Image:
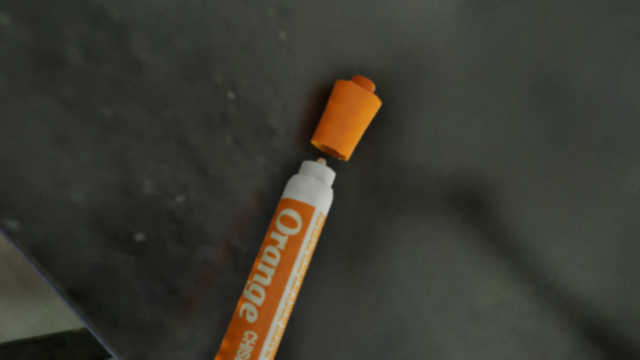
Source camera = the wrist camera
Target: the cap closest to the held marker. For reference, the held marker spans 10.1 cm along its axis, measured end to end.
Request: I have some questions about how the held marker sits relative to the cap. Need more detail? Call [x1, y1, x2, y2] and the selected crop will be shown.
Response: [220, 90, 400, 270]
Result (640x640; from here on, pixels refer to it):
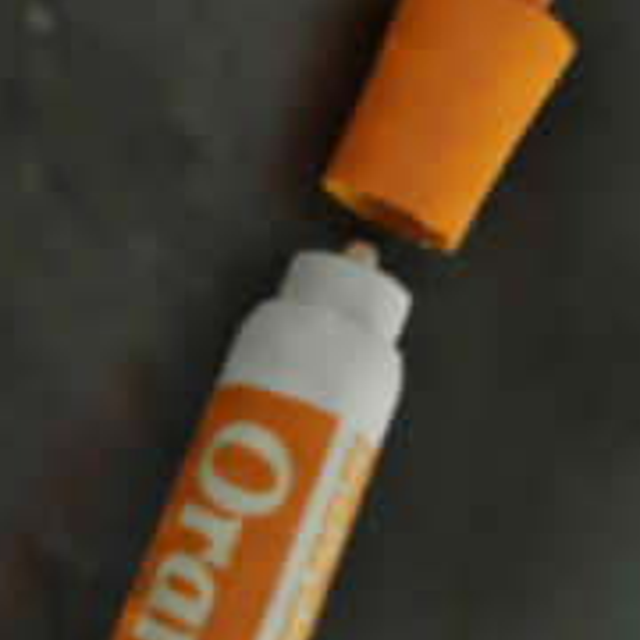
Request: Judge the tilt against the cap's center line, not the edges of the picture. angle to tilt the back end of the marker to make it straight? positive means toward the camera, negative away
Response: -12°
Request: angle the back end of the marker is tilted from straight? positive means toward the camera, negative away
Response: +12°
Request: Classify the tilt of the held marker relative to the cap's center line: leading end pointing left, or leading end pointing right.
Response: left
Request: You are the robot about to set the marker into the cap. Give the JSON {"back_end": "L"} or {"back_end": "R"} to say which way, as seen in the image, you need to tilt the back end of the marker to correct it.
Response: {"back_end": "L"}
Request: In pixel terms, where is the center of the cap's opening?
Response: (388, 215)
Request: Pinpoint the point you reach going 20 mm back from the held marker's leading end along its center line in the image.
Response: (295, 425)
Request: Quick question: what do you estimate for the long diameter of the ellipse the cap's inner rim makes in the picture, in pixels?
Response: 134
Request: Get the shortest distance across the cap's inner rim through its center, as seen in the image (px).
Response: 22
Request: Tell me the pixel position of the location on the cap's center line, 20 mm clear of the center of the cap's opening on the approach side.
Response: (298, 392)
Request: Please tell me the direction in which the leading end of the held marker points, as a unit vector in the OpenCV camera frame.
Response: [0.34, -0.89, 0.31]
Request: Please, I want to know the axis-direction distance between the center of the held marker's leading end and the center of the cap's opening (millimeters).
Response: 3.8
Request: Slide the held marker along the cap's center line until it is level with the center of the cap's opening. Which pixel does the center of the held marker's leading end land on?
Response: (382, 211)
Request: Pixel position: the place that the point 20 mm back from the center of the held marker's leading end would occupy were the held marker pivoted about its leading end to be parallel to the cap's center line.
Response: (274, 423)
